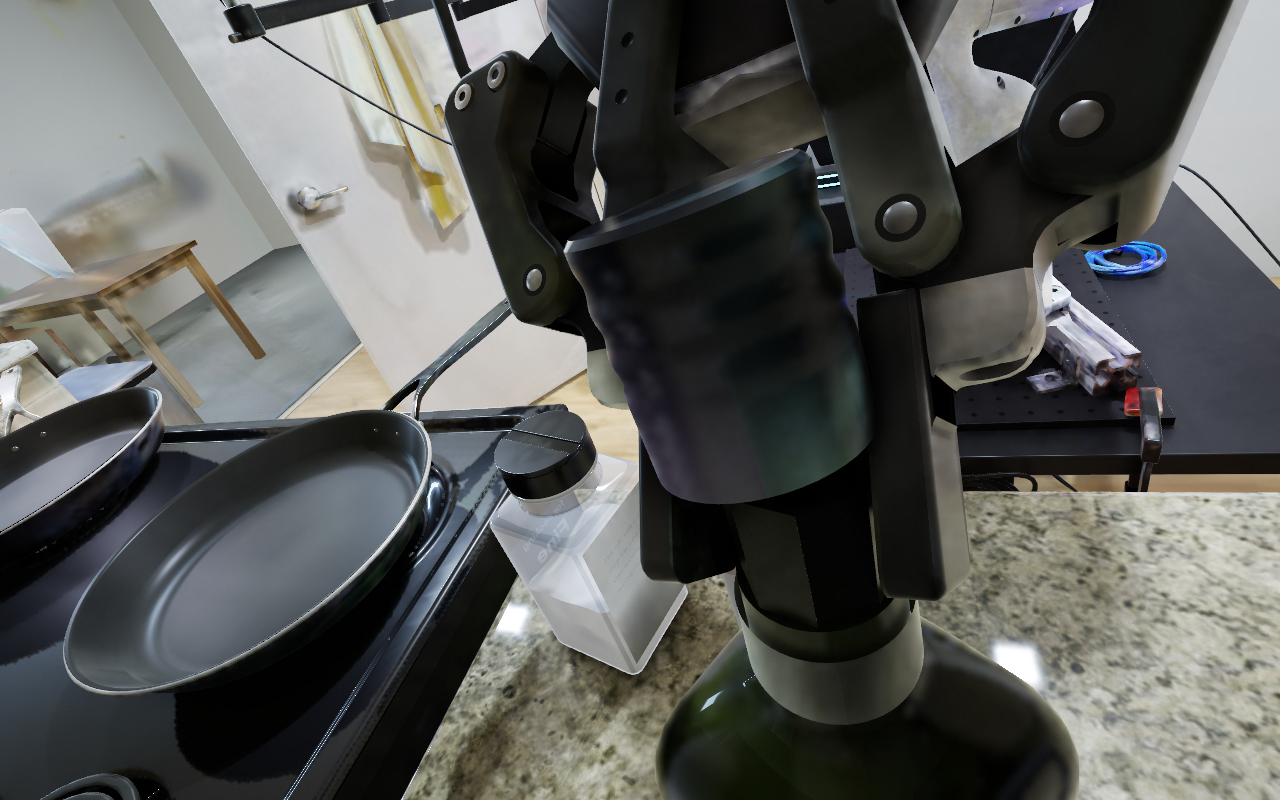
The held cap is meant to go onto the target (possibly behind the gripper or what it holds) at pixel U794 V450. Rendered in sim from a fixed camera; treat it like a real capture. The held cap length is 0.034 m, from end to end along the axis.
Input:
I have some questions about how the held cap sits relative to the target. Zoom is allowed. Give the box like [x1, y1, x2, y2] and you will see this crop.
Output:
[400, 60, 1080, 740]
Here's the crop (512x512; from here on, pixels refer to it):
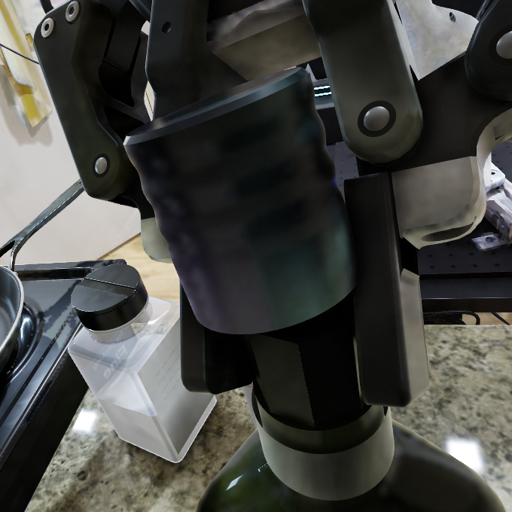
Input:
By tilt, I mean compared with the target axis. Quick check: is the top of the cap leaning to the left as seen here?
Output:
Yes.
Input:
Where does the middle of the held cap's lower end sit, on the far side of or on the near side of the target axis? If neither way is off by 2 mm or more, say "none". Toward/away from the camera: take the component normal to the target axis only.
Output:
near side
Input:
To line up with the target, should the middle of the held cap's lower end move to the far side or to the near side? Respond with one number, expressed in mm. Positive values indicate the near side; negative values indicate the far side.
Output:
-3.8
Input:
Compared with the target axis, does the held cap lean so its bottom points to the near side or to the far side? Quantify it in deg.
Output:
near side, 13°
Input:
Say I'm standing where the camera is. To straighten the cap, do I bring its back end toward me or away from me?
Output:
Toward
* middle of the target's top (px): (297, 294)
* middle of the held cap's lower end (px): (273, 284)
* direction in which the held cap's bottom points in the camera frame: [0.35, 0.87, 0.33]
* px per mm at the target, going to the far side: 3.4
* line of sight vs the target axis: 49°
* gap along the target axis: 6.8 mm
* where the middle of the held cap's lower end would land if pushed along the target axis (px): (279, 310)
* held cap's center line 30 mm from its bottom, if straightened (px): (238, 131)
